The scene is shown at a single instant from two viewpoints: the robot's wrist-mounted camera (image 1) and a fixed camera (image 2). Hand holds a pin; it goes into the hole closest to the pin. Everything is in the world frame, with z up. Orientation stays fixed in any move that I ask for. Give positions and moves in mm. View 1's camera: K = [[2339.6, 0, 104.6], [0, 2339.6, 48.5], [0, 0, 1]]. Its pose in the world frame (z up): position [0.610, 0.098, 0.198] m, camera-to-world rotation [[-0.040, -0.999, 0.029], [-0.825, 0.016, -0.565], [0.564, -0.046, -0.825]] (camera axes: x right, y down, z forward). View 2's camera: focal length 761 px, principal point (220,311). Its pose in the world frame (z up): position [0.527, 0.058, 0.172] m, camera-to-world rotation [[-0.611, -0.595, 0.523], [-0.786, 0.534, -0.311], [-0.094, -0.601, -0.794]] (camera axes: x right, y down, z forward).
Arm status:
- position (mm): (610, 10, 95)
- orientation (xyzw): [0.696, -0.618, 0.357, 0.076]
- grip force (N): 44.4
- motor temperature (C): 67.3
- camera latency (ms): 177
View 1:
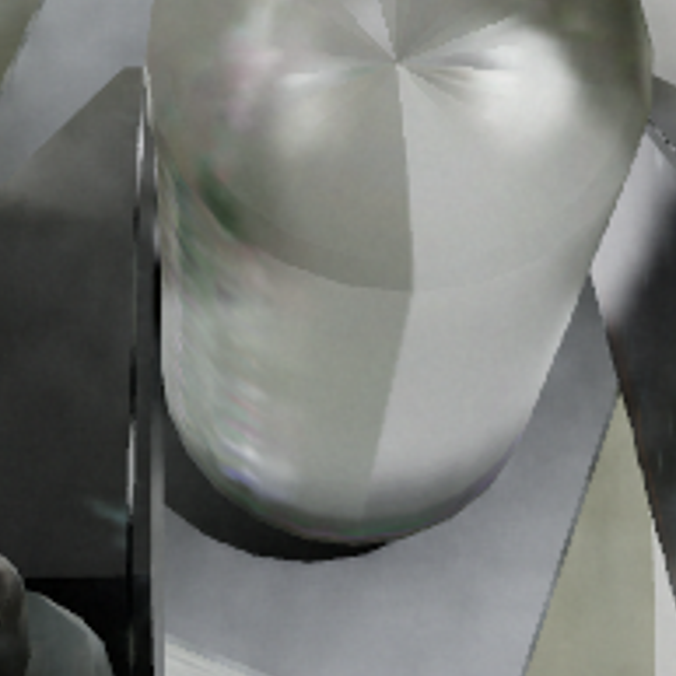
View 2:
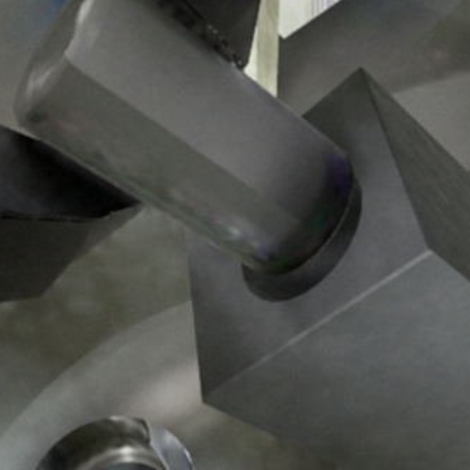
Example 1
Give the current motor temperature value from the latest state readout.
67.3 C

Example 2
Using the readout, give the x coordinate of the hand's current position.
610 mm

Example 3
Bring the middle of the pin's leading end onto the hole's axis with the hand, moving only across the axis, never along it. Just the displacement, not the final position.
(1, 2, -2)

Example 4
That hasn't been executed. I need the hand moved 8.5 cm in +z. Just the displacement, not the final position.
(0, 0, 85)
